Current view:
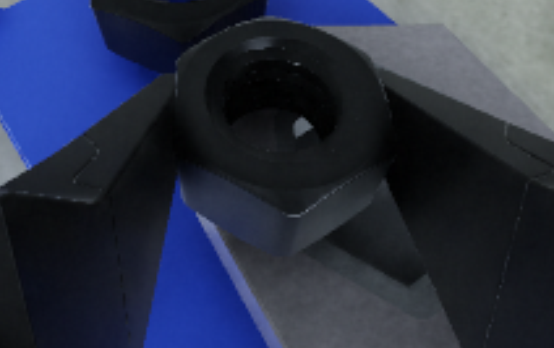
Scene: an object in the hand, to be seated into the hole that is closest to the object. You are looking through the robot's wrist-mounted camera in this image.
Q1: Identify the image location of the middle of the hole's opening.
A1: (391, 171)
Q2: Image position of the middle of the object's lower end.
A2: (271, 157)
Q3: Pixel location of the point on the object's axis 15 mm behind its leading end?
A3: (275, 124)
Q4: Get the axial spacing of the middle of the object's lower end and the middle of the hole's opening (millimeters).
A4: 3.6
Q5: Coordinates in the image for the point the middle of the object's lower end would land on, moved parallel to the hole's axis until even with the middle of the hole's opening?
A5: (269, 162)
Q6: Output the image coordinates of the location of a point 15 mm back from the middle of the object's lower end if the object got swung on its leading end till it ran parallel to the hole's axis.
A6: (278, 134)
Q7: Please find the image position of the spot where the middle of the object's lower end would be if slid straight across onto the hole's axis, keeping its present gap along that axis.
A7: (395, 167)
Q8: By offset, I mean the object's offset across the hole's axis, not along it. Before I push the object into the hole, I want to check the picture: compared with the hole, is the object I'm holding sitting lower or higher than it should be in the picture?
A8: higher
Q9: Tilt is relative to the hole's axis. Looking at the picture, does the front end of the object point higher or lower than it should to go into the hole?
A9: lower
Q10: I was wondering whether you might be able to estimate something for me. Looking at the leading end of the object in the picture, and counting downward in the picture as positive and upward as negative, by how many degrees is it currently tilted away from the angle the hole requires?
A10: +9°
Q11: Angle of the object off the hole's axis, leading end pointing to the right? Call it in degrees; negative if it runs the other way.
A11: +1
